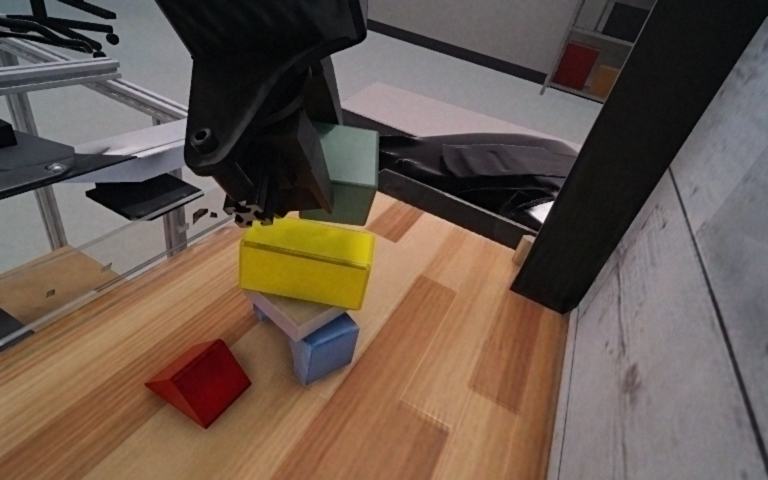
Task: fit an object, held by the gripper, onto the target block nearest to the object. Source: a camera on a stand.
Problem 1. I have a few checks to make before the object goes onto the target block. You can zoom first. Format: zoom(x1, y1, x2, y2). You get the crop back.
zoom(210, 40, 480, 310)
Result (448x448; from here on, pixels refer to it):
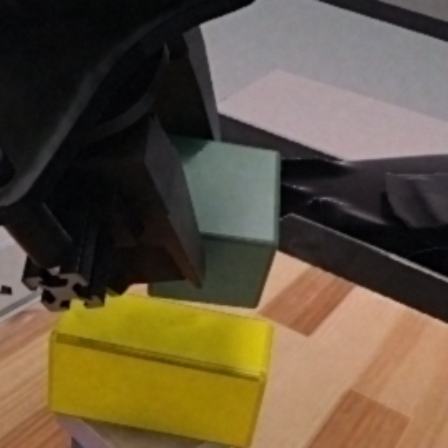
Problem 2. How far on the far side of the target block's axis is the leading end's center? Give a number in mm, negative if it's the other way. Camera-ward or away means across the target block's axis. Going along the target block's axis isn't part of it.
0.7
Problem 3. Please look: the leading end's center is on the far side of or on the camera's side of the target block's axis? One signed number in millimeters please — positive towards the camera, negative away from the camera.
-0.7
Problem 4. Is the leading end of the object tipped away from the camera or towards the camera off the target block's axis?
away
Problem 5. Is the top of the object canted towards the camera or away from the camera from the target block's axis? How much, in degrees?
towards, 25 degrees
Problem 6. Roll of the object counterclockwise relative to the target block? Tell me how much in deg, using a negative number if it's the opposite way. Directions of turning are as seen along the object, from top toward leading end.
8
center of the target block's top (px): x=169, y=326
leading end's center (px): x=206, y=258
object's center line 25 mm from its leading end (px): x=217, y=199
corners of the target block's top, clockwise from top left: x=79, y=280, x=274, y=320, x=267, y=376, x=48, y=333
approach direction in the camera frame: [-0.20, 0.80, 0.56]
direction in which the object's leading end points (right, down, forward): [-0.21, 0.48, 0.85]
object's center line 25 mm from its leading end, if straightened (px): x=220, y=172
